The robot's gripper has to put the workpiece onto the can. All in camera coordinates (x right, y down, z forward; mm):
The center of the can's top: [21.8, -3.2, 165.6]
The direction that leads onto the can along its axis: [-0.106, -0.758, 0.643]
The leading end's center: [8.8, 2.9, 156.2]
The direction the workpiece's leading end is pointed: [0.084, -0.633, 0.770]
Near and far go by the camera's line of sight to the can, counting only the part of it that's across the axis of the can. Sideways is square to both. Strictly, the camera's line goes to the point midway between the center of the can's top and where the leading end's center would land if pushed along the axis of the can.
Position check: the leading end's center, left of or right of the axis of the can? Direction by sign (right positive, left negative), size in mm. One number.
-13

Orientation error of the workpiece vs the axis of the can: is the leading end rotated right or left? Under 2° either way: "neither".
right

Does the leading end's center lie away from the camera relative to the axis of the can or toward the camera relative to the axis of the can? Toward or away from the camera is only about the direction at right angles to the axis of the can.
toward

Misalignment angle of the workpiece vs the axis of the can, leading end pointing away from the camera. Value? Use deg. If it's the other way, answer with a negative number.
12
